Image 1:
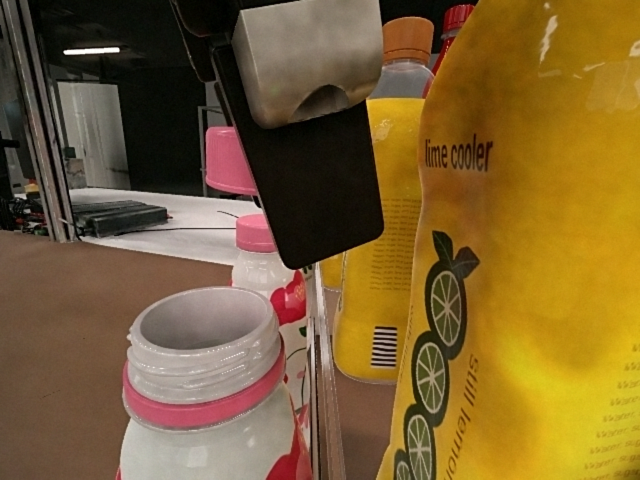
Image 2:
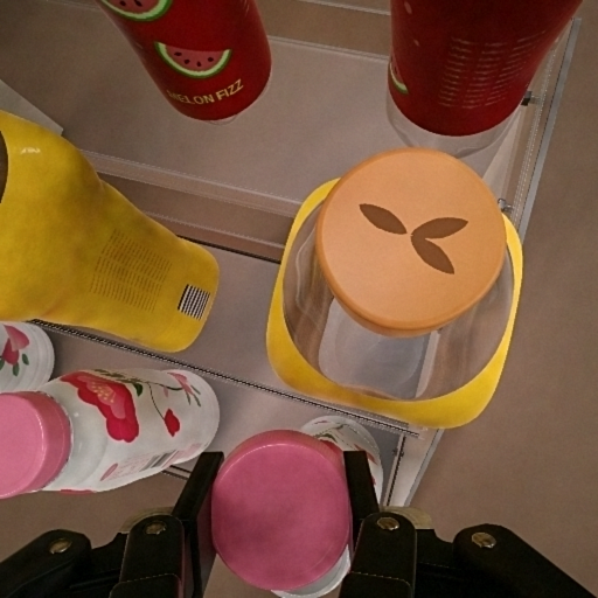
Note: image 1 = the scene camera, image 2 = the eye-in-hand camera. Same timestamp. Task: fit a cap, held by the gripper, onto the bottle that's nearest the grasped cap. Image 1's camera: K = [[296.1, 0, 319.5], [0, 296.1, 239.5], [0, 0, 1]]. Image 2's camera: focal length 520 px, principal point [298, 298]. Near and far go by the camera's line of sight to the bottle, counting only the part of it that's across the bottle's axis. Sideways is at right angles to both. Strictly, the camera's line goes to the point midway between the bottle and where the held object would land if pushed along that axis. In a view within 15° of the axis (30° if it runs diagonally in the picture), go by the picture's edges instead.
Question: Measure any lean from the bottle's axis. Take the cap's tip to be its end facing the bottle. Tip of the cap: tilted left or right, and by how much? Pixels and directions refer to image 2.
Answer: Left by 5.9°
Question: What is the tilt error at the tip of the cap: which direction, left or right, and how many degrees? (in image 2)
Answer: Left, 5.9°
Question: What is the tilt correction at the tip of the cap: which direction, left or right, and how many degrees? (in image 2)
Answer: Right, 5.9°
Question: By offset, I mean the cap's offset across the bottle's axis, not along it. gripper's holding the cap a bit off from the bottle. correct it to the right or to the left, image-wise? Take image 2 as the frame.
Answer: to the right
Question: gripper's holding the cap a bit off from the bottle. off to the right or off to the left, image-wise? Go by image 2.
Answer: to the left
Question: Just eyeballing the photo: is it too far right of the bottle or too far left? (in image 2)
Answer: It's too far left.
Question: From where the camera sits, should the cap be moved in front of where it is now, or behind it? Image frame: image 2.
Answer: behind
